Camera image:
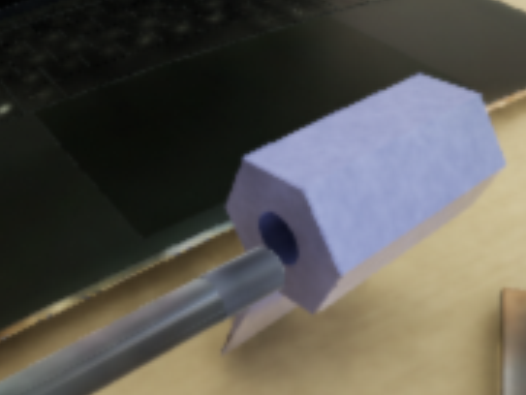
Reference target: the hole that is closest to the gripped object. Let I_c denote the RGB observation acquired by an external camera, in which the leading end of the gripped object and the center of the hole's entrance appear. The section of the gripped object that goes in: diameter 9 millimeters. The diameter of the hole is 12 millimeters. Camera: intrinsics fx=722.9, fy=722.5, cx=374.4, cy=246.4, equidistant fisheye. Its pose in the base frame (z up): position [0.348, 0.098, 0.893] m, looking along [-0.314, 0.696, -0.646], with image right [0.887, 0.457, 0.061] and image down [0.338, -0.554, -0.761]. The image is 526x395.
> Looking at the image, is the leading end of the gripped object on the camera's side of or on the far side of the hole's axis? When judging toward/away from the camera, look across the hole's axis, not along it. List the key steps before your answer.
Leading end at (272, 266), hole at (278, 238)
Gap along the axis ≈ 7.0 mm
Pushed straight in, it lands at (299, 249)
Its miss has a component of 12.4 px towards the camera
Scale that way ≈ 2.58 px/mm
Offset = 12.4 / 2.58 = 4.8 mm
Answer: Camera's side

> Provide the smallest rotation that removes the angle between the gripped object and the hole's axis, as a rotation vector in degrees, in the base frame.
[5, -1, -1]

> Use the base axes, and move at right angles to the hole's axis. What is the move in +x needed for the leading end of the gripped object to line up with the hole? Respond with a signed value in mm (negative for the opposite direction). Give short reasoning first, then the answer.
Move down in the image ≈ -4.0 mm, along [0.72, -0.19, -0.66]
Move away from the camera ≈ 4.8 mm, along [-0.64, 0.17, -0.75]
x: -4.0 × 0.72 + 4.8 × -0.64 = -6.0 mm
Answer: -6.0

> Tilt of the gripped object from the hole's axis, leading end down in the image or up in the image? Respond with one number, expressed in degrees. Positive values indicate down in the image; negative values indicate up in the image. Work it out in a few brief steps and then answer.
Leading end at (272, 266)
30 mm back along its center line: (141, 337)
If it were straight, that would be at (142, 347)
The difference has a component of 9.2 px up in the image
At about 5.94 px/mm, that's 9.2 / 5.94 = 1.5 mm
Its rear end leans asin(1.5 / 30) = 3° that way, so its leading end points down in the image
Answer: 3

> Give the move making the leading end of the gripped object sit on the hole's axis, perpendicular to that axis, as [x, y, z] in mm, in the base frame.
[-5.9, 1.6, -1.0]

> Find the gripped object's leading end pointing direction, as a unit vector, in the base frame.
[0.24, 0.97, -0.10]

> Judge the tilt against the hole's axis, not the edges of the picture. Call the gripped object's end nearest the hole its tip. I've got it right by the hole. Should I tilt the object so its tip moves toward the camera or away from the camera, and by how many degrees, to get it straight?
Tip toward the camera, 5°

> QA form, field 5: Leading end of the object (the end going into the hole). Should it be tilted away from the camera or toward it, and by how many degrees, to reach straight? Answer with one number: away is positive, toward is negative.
-5°

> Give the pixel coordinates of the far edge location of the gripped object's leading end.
(261, 272)

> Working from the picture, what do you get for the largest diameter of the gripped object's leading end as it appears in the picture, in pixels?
48 px

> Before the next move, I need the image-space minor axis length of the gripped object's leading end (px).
26 px

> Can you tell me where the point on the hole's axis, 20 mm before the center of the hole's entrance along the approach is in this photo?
(198, 286)

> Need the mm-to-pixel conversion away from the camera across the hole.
2.5
